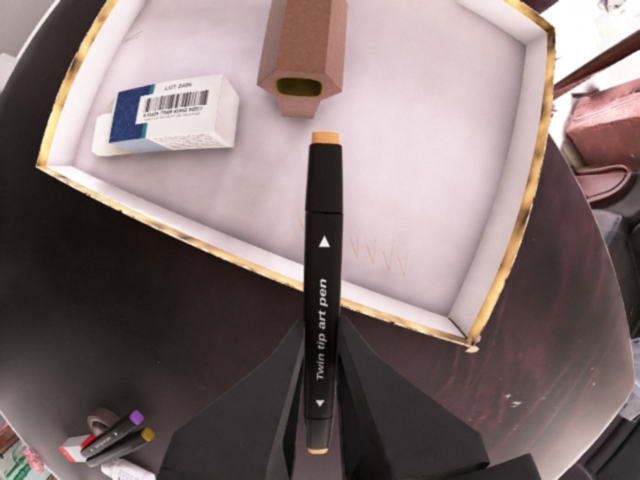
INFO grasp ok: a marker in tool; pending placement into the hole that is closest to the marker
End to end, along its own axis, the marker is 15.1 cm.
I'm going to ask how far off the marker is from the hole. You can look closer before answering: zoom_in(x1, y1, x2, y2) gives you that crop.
zoom_in(170, 0, 480, 310)
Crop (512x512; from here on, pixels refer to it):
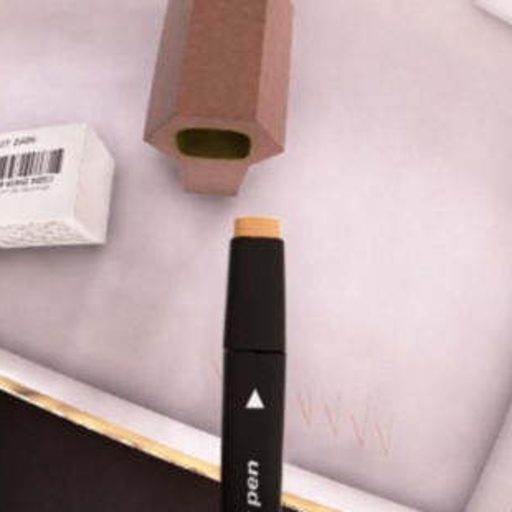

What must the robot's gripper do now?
Swing the marker's tail end 3° left, pivoting on its leading end. Move the marker 12.4 mm left and 14.5 mm farther from the camera. Then guide it straight in.
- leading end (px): (256, 220)
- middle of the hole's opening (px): (213, 145)
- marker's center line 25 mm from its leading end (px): (254, 328)
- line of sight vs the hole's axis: 66°

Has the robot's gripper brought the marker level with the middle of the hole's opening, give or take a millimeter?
no
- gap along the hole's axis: 24.7 mm
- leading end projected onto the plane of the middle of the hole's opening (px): (264, 125)
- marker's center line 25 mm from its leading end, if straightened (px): (248, 328)
